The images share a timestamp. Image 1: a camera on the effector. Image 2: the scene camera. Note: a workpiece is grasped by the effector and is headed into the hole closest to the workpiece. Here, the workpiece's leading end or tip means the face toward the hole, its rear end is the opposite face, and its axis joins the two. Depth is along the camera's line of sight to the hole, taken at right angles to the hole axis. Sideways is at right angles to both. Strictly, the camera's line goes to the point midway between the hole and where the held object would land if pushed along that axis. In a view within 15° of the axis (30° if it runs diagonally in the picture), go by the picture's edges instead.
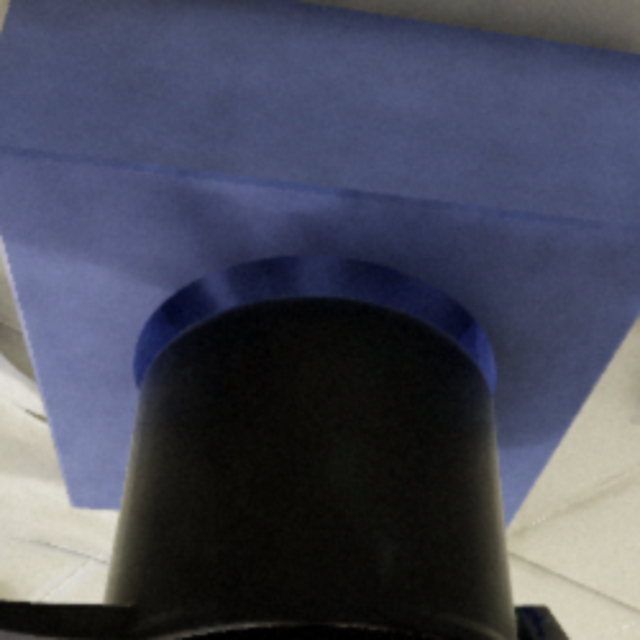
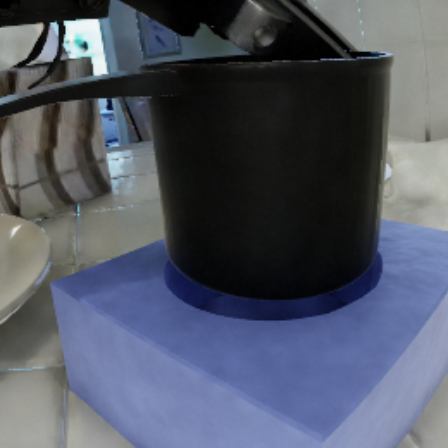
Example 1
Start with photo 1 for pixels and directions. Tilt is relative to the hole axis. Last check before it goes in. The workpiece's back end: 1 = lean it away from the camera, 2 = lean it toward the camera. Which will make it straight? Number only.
2
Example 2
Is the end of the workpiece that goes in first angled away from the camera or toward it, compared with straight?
toward
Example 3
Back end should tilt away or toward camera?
toward
